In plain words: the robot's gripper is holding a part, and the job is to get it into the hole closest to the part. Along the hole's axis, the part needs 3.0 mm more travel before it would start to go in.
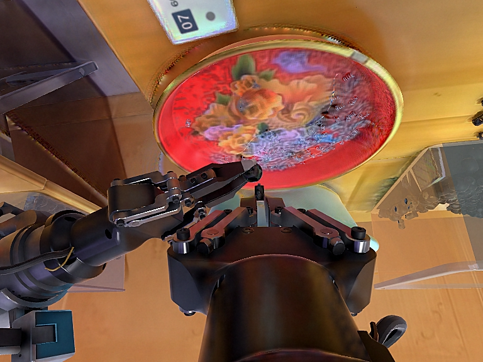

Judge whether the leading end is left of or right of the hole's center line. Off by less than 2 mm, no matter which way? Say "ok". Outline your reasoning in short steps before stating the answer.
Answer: Leading end at (259, 183), hole at (252, 179)
Gap along the axis ≈ 3.0 mm
Pushed straight in, it lands at (259, 180)
Its miss has a component of 6.5 px right
Scale that way ≈ 1.15 px/mm
Offset = 6.5 / 1.15 = 5.7 mm
Answer: Right
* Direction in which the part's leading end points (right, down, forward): [-0.01, -0.99, 0.16]
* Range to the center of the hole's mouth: 23.3 cm
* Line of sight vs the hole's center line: 64 degrees
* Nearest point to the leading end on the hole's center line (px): (252, 182)
